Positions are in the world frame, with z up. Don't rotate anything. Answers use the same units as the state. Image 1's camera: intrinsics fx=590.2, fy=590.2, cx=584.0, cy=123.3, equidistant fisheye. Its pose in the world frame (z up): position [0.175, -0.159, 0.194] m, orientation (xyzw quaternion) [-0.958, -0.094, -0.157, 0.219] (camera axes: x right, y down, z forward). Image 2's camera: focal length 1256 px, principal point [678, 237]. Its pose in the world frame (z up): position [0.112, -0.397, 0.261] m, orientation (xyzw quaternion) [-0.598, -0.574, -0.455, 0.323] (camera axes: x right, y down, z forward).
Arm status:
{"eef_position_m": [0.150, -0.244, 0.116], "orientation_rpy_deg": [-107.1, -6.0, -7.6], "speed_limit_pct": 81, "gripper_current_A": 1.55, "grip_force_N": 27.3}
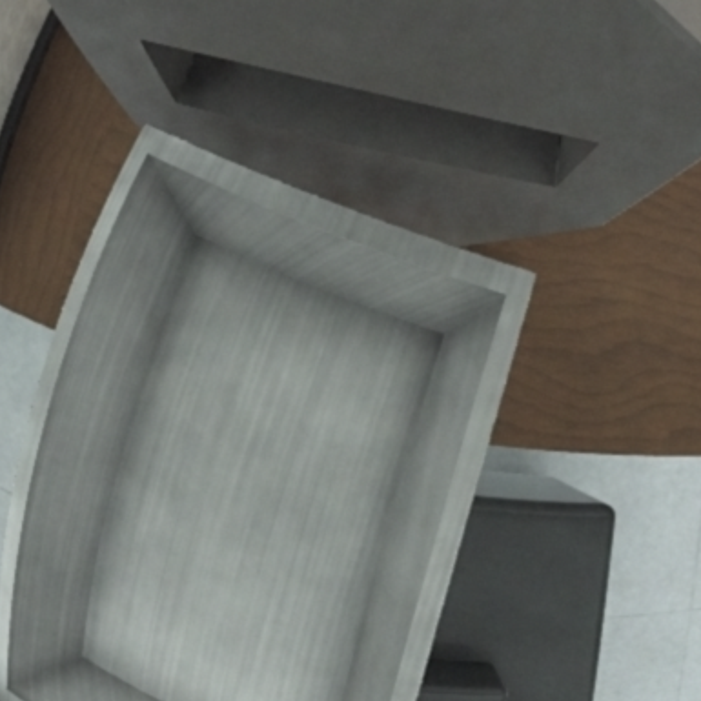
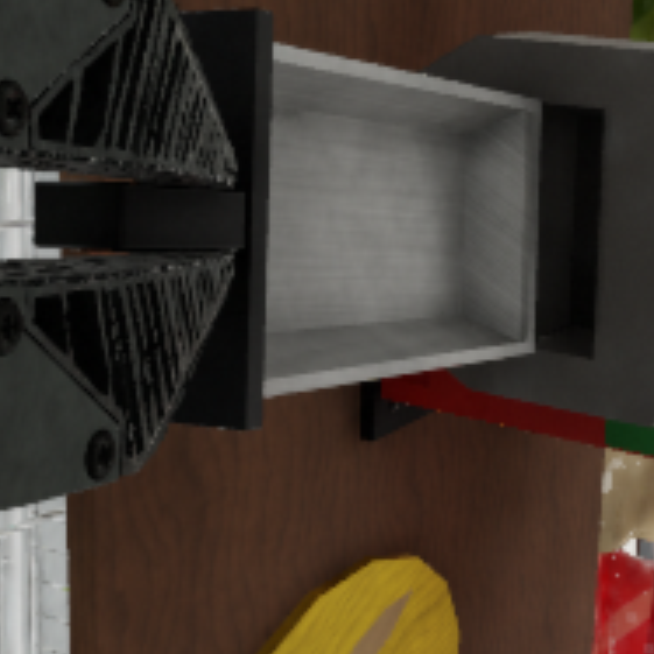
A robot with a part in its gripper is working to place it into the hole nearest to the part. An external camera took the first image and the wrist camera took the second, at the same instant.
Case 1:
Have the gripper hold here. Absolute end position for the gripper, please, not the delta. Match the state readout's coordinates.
[0.150, -0.244, 0.116]
